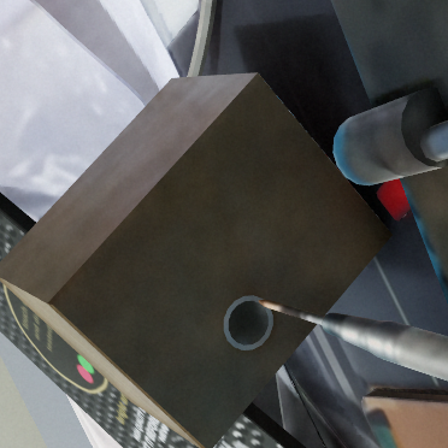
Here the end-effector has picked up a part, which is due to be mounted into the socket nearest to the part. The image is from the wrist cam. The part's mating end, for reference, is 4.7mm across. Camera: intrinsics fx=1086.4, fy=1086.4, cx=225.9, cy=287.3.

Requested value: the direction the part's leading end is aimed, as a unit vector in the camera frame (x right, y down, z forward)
[-0.52, -0.15, 0.84]
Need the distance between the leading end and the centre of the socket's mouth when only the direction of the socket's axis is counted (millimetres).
2.0
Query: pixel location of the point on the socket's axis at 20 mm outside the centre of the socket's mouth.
(295, 341)
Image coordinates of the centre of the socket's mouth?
(248, 323)
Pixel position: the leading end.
(259, 301)
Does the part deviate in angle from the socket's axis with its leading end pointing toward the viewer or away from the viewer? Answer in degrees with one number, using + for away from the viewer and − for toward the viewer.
-5
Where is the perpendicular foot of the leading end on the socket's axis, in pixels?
(252, 324)
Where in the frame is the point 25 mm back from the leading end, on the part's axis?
(330, 322)
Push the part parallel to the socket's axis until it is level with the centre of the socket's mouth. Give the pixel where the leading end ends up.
(255, 299)
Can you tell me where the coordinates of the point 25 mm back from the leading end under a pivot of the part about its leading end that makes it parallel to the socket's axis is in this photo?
(320, 322)
